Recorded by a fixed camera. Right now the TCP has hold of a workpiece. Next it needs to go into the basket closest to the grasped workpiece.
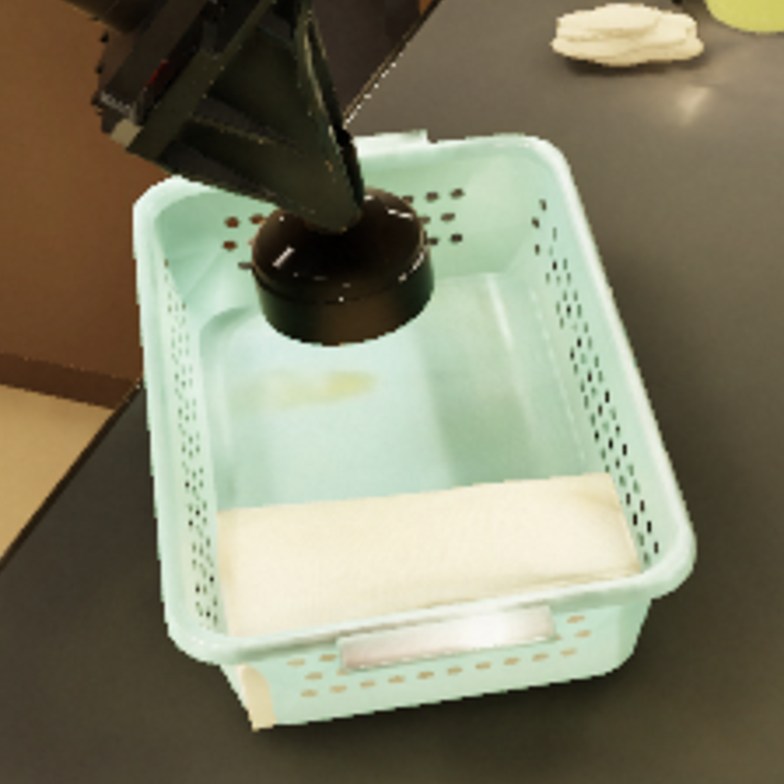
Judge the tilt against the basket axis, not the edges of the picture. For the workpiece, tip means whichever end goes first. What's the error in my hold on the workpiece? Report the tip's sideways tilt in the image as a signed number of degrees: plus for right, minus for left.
4°
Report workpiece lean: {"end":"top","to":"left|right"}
{"end":"top","to":"left"}
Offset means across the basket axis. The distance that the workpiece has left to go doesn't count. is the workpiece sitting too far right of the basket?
no
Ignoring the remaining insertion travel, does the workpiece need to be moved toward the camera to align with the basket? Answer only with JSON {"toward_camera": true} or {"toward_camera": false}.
{"toward_camera": true}
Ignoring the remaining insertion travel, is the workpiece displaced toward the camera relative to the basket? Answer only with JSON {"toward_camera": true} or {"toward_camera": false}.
{"toward_camera": false}
